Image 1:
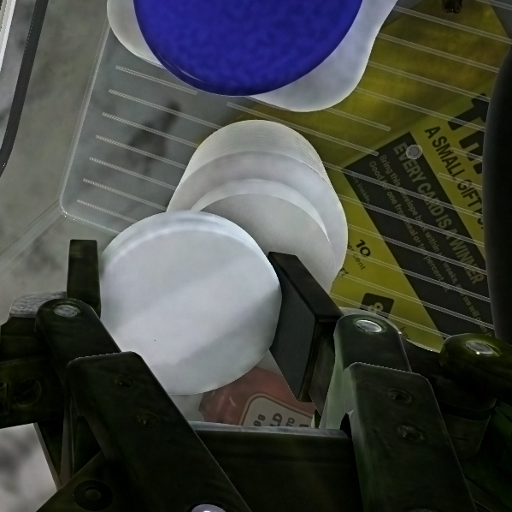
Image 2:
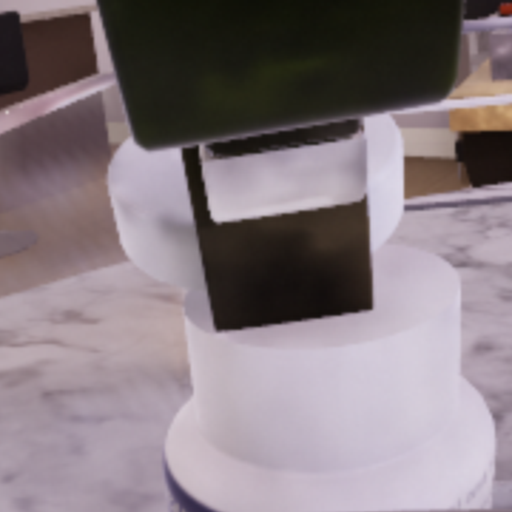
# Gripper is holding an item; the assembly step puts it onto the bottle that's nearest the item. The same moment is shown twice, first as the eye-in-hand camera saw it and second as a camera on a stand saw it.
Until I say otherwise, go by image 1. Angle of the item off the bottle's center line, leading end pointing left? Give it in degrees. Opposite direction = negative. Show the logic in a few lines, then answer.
Leading end at (179, 294)
10 mm back along its center line: (185, 313)
If it were straight, that would be at (174, 310)
The difference has a component of 10.9 px right
At about 4.17 px/mm, that's 10.9 / 4.17 = 2.6 mm
Its rear end leans asin(2.6 / 10) = 15° that way, so its leading end points left
Answer: +15

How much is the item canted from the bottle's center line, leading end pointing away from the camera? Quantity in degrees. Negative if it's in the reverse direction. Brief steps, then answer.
Leading end at (179, 294)
10 mm back along its center line: (185, 313)
If it were straight, that would be at (174, 310)
The difference has a component of 1.8 px away from the camera
At about 3.73 px/mm, that's 1.8 / 3.73 = 0.5 mm
Its rear end leans asin(0.5 / 10) = 3° that way, so its leading end points toward the camera
Answer: -3

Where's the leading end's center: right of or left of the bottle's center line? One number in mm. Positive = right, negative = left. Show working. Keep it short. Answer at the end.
Leading end at (179, 294), bottle at (250, 269)
Gap along the axis ≈ 8.4 mm
Pushed straight on, it lands at (182, 282)
Its miss has a component of 64.9 px left
Scale that way ≈ 3.87 px/mm
Offset = 64.9 / 3.87 = 16.8 mm
Answer: -16.8

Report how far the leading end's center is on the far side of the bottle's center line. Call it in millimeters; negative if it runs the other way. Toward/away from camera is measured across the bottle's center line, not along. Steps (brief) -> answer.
Image 1: leading end at (179, 294), bottle at (250, 269)
Image 2: leading end at (260, 207), bottle at (321, 286)
Let g be the gap along the axis, d the offset away from image 1's camera, and s the offset to the right in image 1
s ≈ -16.8 mm
In image 1 it looks 7.1 mm out along the axis: 0.36 g + 0.92 d + 0.13 s = 7.1
In image 2 it looks 13.7 mm out along the axis: 0.93 g - 0.05 d - 0.37 s = 13.7
Solving: g = 8.4 mm, d = 6.8 mm
Answer: +6.8
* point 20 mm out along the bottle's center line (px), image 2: (309, 153)
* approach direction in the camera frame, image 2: [0.14, 0.97, 0.19]
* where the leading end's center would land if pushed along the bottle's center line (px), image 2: (265, 256)

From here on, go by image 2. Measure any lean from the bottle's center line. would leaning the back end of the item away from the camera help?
yes

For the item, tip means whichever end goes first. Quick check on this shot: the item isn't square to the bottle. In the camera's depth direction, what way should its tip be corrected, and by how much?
Toward the camera, 15°
